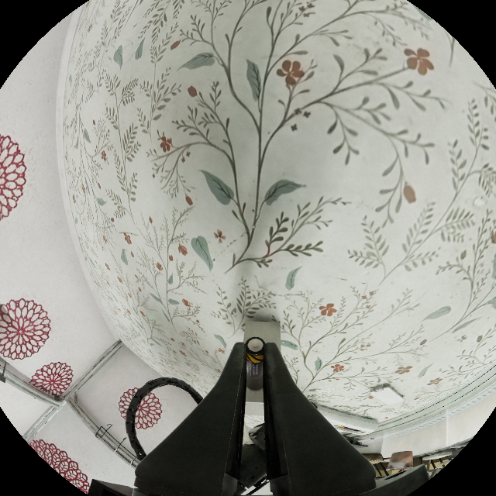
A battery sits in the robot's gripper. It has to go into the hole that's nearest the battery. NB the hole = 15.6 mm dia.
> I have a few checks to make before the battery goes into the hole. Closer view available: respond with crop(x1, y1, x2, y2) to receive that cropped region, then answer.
crop(200, 340, 300, 440)
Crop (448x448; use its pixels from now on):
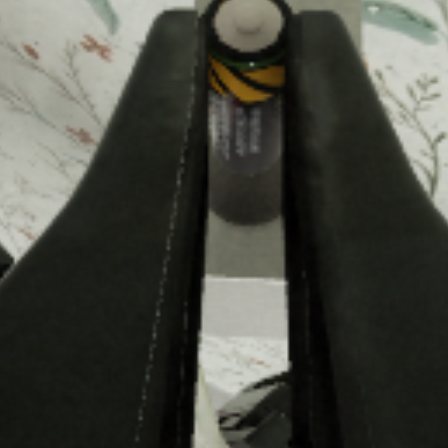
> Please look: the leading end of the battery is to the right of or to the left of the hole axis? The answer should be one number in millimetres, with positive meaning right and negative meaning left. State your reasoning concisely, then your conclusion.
Leading end at [247, 144], hole at [248, 183]
Gap along the axis ≈ 15.8 mm
Pushed straight in, it lands at [246, 183]
Its miss has a component of 2.4 px left
Scale that way ≈ 6.23 px/mm
Offset = 2.4 / 6.23 = 0.4 mm
Answer: -0.4
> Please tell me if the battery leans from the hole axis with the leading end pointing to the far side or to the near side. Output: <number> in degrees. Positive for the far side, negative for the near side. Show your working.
If it were straight, the battery would be seen about 25° from end-on
It's seen about 19° from end-on
Its back end leans 25 - 19 = 6° to the near side, so its leading end points to the far side
Answer: +6
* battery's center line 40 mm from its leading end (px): [248, 34]
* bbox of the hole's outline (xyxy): [200, 142, 296, 226]
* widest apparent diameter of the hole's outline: 97 px
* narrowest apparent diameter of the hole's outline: 83 px
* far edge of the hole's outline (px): [249, 142]
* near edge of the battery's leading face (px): [246, 176]
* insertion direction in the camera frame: [0.01, 0.87, 0.50]
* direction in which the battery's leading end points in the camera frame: [0.03, 0.81, 0.59]
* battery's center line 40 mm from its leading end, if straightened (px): [252, 1]
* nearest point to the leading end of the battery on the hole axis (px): [250, 145]
